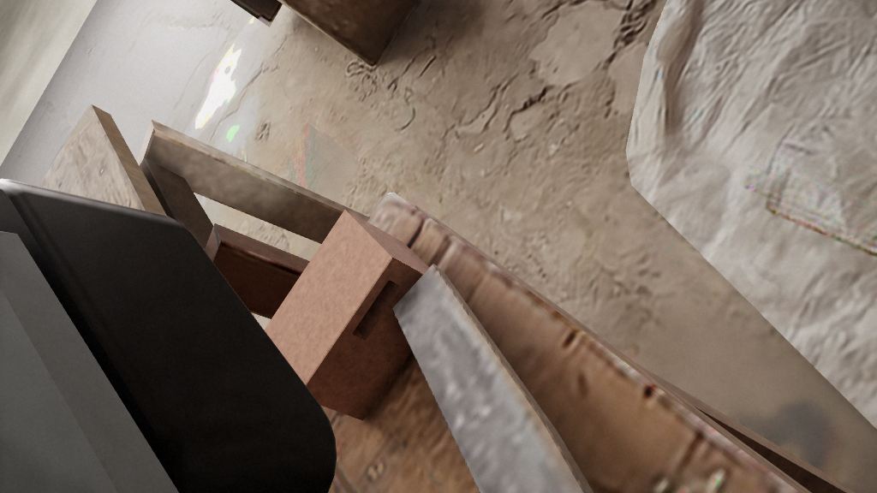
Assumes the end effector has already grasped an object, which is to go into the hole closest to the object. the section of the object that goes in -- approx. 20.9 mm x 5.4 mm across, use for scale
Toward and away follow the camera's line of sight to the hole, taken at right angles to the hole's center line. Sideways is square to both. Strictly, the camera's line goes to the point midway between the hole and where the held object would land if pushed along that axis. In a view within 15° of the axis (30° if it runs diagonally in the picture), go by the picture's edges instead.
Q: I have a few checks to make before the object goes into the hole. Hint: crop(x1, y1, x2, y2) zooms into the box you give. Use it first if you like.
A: crop(280, 130, 610, 460)
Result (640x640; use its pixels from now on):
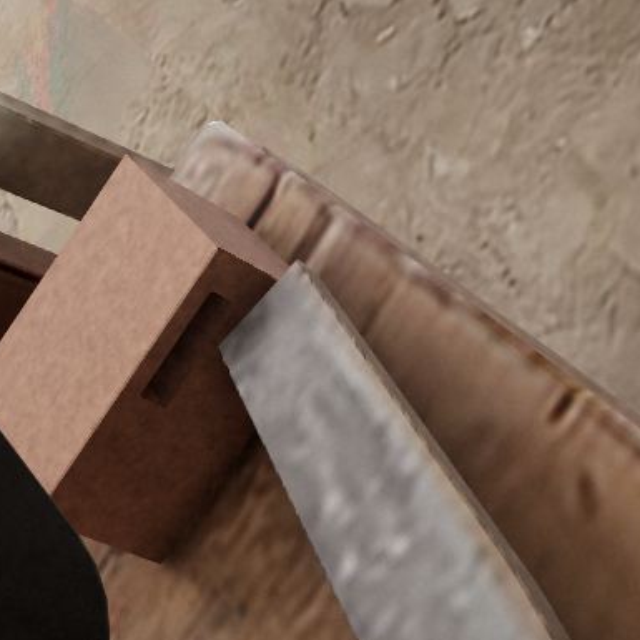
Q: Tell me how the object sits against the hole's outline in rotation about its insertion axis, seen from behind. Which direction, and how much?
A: Clockwise, 8 degrees
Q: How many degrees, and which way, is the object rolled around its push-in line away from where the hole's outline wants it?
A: 8° clockwise.
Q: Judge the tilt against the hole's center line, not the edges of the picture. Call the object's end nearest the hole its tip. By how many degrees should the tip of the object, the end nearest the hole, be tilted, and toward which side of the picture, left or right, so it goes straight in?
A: 8° to the left
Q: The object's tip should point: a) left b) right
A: a
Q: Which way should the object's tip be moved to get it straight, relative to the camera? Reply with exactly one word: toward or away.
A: toward
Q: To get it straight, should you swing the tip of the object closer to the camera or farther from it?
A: closer
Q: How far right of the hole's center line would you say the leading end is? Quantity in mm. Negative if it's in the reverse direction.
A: 14.5
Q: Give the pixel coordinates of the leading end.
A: [267, 307]
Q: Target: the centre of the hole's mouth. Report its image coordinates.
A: [188, 349]
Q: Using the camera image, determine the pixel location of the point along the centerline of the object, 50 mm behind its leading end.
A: [363, 475]
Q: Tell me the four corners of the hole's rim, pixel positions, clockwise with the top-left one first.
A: [211, 290], [237, 303], [165, 408], [139, 396]
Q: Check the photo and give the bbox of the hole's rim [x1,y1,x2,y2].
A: [139, 290, 237, 408]
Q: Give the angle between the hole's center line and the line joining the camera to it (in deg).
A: 38°
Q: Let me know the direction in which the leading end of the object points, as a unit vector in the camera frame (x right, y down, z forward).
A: [-0.29, -0.43, 0.85]
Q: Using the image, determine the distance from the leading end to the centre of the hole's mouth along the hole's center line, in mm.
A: 2.6 mm
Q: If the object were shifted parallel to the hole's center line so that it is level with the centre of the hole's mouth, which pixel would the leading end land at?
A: [260, 300]
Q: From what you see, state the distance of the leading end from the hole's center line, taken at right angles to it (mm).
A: 14.8 mm
